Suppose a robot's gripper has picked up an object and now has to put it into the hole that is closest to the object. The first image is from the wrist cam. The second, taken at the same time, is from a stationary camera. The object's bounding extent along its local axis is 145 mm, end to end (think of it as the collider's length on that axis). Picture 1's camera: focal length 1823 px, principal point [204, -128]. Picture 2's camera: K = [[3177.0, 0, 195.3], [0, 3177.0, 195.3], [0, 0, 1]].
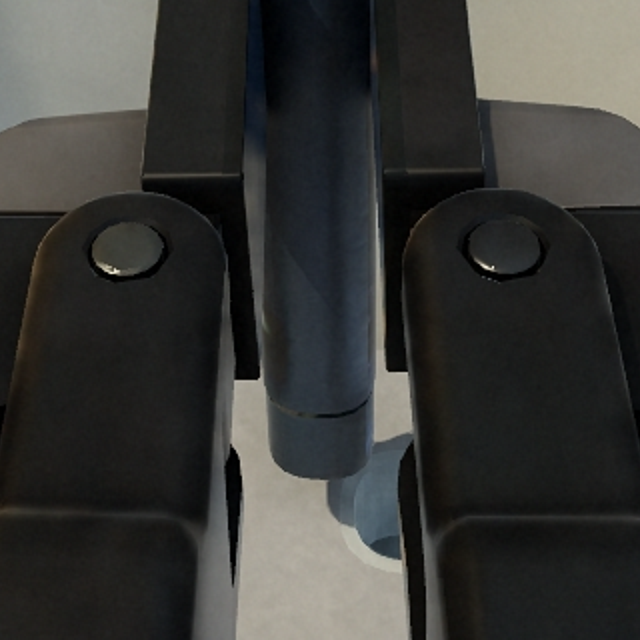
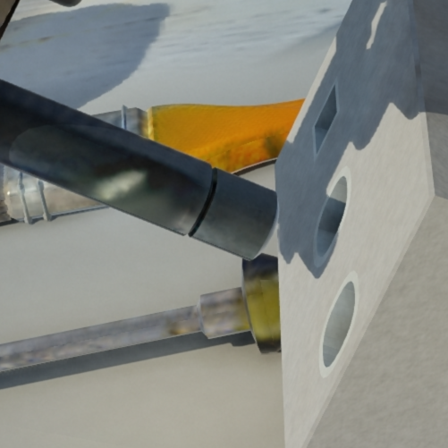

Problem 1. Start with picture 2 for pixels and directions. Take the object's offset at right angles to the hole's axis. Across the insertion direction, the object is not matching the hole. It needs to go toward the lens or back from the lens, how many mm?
Back from the lens, 8.3 mm.
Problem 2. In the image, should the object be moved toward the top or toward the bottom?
Top
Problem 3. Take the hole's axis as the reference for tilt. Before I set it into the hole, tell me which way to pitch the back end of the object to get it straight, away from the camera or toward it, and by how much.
Away from the camera by 2°
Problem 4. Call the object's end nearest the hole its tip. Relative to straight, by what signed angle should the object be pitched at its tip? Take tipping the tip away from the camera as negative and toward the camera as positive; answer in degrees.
+2°
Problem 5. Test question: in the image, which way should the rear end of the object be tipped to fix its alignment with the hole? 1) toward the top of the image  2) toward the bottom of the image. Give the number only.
2
